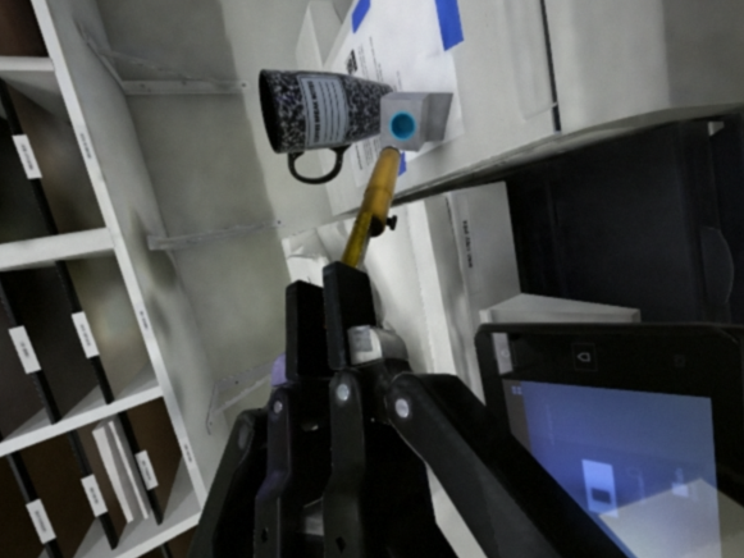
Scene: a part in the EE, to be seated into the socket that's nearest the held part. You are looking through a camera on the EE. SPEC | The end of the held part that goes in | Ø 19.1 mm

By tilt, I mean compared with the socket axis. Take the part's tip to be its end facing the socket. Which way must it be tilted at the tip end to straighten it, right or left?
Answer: right
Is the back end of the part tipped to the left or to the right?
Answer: right
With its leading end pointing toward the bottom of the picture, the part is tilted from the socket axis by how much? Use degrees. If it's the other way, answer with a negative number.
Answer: -1
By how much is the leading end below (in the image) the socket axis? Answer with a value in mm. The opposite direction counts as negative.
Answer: 11.8
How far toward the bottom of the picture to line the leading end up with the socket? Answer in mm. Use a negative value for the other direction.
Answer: -11.8
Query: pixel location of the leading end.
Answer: (392, 148)
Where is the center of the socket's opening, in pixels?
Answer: (402, 126)
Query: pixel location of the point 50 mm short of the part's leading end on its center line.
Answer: (385, 172)
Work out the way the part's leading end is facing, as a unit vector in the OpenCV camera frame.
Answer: [0.18, -0.66, 0.73]
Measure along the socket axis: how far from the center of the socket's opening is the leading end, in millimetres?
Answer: Unclear from this far: about 9 to 39 mm. A closer look would settle it.
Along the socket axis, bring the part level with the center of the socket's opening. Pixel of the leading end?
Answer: (400, 139)
